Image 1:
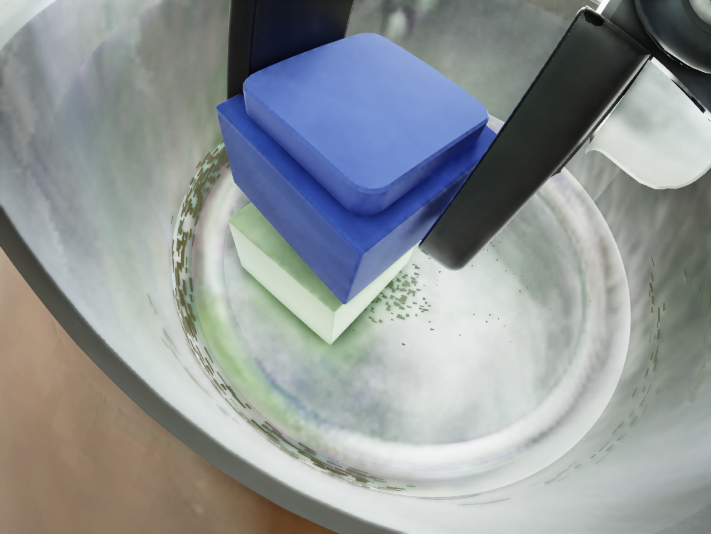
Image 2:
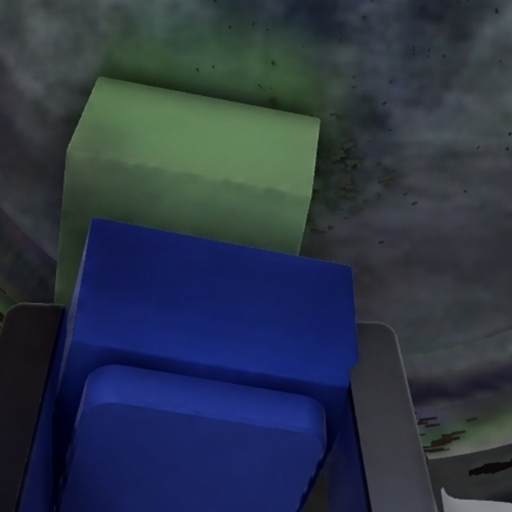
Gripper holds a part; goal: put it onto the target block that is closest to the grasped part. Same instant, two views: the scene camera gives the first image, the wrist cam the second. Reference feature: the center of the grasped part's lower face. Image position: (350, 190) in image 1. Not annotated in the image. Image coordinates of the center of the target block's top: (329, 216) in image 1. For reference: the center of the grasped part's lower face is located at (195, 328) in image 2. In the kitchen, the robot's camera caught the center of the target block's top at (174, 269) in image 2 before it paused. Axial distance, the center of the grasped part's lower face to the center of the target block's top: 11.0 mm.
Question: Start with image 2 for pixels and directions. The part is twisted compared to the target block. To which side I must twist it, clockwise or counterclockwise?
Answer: Counterclockwise
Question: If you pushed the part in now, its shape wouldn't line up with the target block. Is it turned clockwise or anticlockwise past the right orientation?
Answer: It's turned clockwise past it.
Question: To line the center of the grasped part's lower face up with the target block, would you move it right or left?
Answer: left
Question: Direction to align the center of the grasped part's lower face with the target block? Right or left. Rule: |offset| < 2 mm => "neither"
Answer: left
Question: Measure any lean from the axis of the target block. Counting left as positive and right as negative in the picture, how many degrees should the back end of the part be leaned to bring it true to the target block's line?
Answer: 6°
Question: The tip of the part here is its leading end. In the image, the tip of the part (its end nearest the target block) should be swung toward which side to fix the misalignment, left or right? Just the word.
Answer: right
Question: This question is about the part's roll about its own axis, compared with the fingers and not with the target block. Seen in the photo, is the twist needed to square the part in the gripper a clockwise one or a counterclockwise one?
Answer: It's a counterclockwise twist.
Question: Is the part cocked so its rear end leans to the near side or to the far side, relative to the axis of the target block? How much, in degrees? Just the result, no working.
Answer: far side, 6°
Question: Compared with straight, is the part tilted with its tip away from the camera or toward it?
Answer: It's tilted with its tip toward the camera.
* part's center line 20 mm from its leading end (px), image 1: (366, 109)
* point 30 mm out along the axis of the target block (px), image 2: (133, 433)
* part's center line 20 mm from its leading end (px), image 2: (186, 461)
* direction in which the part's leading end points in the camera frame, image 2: [-0.02, -0.63, 0.78]
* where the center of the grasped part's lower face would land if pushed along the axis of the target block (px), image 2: (207, 273)
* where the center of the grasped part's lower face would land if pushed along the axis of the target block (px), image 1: (344, 227)
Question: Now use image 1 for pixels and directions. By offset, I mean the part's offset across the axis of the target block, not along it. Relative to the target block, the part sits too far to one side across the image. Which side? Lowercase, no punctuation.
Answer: right
